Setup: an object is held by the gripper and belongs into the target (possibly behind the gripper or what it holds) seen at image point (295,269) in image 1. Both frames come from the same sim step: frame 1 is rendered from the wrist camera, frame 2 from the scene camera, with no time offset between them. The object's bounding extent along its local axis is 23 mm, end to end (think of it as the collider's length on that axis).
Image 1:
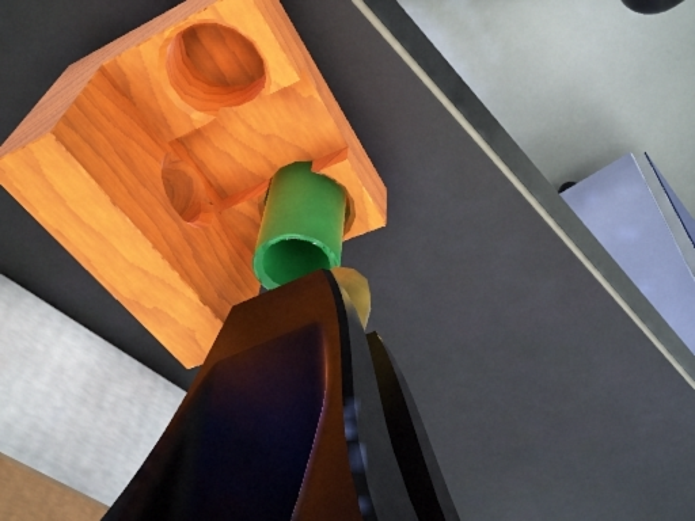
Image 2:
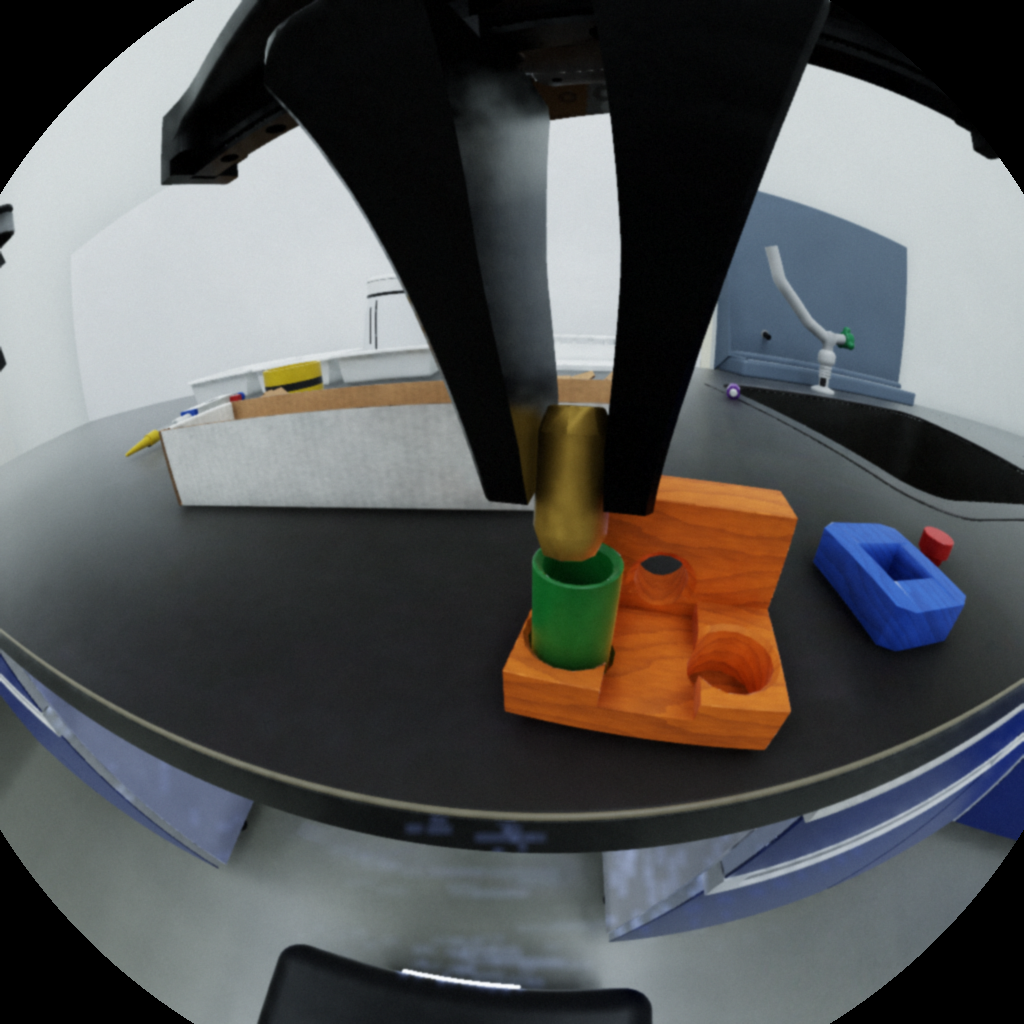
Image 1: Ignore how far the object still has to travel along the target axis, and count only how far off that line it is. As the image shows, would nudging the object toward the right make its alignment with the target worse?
Yes
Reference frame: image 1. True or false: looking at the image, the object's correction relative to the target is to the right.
False
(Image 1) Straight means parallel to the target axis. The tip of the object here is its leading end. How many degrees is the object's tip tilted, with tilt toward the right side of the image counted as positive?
10°
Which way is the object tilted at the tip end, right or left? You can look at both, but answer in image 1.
Right
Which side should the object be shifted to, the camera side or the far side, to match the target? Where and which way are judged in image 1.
The far side, 6.9 mm.
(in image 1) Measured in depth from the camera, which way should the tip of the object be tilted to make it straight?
Away from the camera
